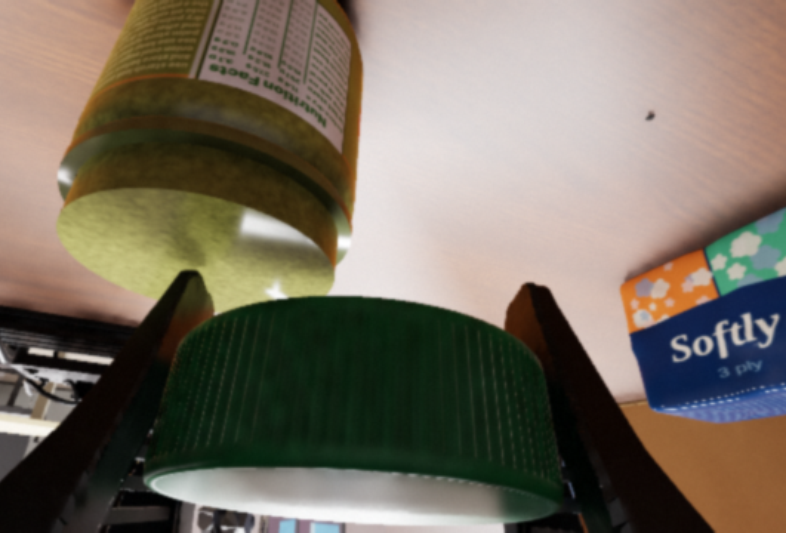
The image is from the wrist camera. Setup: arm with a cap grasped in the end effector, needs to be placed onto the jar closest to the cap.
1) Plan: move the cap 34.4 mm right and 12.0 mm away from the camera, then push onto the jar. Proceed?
No. That move goes the wrong way. Swing the cap's rear end 8° away from the camera, pivoting on its leading end. Shift the cap 34.4 mm left and 12.0 mm away from the camera. Then slide it straight on.
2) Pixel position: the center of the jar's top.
[206, 269]
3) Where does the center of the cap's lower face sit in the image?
[357, 385]
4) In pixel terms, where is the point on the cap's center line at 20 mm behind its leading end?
[351, 504]
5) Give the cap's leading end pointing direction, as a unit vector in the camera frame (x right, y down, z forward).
[0.05, -0.82, 0.58]
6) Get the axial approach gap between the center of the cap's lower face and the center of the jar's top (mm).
24.7 mm
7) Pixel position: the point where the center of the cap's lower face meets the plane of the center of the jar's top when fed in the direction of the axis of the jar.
[364, 269]
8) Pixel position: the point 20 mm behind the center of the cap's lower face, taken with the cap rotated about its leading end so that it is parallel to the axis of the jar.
[350, 504]
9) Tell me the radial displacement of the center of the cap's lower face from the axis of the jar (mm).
36.4 mm
